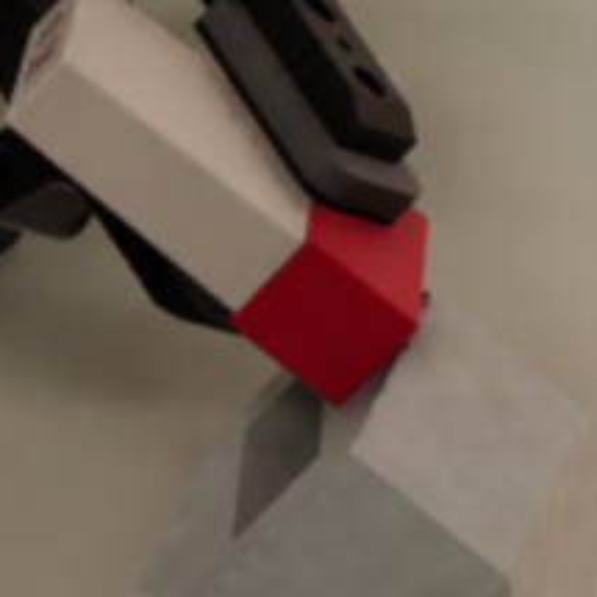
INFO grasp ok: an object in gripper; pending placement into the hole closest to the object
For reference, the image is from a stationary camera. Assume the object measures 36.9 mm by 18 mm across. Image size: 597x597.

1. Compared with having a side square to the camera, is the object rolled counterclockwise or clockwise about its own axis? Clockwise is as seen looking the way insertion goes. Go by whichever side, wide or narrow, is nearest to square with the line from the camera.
clockwise

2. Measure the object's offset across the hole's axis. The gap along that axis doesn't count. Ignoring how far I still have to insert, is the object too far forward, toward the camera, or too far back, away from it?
It's too far forward.

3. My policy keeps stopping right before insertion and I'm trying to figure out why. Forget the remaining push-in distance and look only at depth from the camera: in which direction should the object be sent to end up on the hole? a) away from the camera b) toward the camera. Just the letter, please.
a

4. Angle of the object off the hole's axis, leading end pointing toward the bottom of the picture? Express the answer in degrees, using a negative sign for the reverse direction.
-1

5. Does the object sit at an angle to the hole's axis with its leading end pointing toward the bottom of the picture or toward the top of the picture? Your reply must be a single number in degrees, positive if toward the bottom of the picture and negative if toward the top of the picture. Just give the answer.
-1

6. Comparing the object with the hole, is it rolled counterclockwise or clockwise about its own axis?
clockwise

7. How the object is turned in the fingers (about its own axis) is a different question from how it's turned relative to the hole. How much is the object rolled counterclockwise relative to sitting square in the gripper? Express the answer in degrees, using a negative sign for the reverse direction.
-1

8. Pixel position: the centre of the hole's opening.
(281, 442)

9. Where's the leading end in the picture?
(385, 313)

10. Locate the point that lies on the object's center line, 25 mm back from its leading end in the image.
(254, 209)

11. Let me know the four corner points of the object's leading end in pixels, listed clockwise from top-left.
(430, 218), (420, 327), (338, 411), (351, 300)

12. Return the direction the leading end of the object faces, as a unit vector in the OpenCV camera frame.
[0.74, 0.61, 0.29]

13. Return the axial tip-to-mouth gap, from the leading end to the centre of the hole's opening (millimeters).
1.4 mm

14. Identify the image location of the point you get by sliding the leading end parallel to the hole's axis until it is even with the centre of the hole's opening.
(392, 319)

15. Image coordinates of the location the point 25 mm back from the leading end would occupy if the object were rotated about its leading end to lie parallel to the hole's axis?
(255, 207)

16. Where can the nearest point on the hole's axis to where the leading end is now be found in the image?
(273, 436)

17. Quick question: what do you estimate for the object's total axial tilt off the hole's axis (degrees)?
1°
